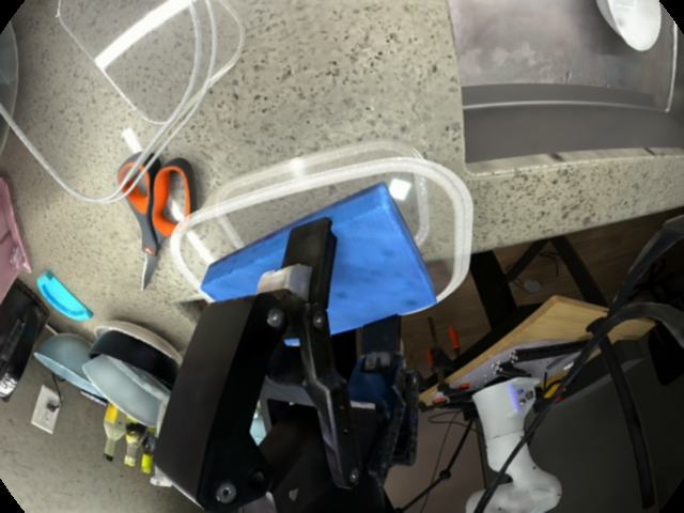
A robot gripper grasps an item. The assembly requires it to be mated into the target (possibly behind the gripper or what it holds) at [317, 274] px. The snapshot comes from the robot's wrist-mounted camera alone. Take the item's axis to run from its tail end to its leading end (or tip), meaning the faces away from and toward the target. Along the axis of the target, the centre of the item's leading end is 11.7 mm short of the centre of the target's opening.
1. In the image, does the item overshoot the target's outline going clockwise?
No.
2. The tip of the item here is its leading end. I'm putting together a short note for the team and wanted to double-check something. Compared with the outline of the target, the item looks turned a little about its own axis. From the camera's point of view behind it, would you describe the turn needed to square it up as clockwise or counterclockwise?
Clockwise
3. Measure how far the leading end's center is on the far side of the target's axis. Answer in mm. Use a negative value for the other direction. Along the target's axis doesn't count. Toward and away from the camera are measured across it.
-16.7
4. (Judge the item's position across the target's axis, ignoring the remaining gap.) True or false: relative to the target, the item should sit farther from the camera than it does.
True
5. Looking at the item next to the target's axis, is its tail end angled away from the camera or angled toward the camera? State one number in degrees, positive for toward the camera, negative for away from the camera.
0
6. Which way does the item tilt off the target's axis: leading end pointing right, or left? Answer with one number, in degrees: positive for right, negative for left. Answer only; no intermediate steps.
0
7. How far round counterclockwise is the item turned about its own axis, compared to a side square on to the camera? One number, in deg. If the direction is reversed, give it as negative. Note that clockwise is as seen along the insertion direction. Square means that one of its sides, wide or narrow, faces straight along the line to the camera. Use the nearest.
+35
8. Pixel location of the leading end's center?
(318, 270)
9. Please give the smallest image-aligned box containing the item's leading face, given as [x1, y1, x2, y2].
[208, 178, 431, 323]
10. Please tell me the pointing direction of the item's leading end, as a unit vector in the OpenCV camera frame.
[0.00, -0.71, 0.70]
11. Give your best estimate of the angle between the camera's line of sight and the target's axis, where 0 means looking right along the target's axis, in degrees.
49 degrees
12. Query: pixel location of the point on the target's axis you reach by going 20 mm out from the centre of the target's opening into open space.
(315, 299)
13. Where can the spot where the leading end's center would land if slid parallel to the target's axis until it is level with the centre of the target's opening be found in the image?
(319, 255)
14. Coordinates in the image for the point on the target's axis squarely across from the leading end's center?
(316, 288)
